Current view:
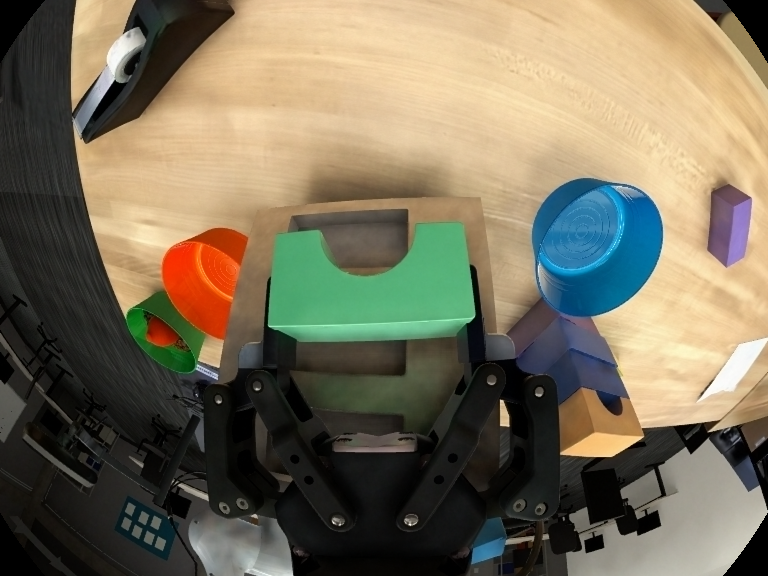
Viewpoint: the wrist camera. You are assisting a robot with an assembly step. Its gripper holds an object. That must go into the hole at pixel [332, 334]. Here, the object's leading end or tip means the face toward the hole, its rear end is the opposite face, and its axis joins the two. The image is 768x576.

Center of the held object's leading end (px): (376, 300)
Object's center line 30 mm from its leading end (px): (368, 279)
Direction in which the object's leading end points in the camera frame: [0.08, 0.31, 0.95]
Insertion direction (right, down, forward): [0.13, 0.40, 0.91]
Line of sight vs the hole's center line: 23°
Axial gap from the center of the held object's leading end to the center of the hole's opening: 13.6 mm
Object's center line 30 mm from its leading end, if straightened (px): (364, 272)
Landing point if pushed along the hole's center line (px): (380, 310)
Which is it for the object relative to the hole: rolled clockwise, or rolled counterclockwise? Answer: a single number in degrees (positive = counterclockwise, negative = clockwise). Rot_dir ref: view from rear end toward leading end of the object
4
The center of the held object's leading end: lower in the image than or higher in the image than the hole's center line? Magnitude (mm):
Higher, 12.3 mm
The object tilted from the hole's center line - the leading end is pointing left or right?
Left
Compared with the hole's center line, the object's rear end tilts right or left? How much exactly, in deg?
Right, 3°
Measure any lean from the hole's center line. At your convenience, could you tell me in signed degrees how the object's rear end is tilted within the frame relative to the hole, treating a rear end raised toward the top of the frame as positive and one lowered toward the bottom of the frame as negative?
-6°
